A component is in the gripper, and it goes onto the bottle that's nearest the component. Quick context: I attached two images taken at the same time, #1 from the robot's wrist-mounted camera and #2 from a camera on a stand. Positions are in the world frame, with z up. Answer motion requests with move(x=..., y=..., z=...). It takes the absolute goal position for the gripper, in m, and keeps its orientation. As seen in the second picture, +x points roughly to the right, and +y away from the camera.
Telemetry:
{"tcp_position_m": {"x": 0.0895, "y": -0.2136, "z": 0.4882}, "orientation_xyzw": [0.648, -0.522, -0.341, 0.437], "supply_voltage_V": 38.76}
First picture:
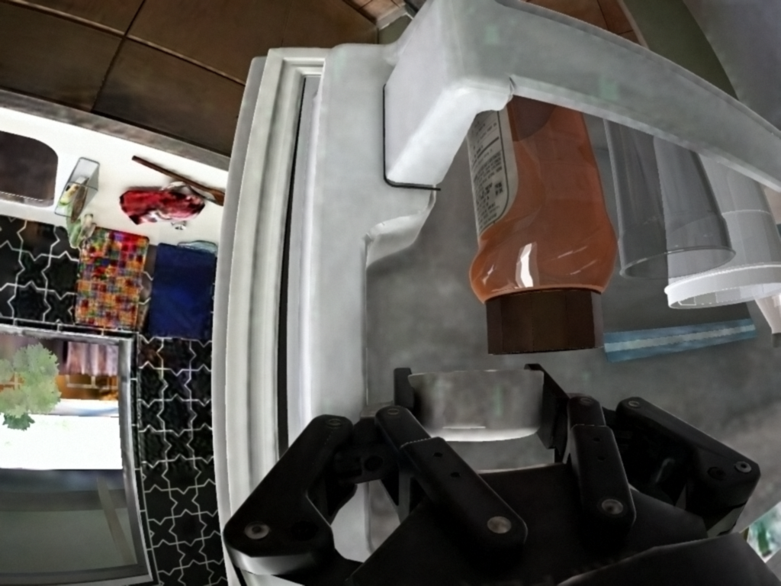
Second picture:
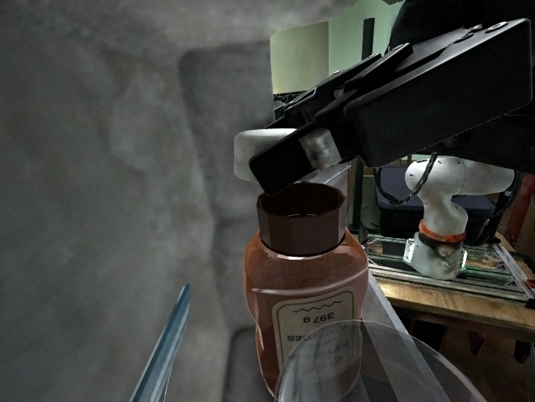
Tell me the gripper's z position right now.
0.4882
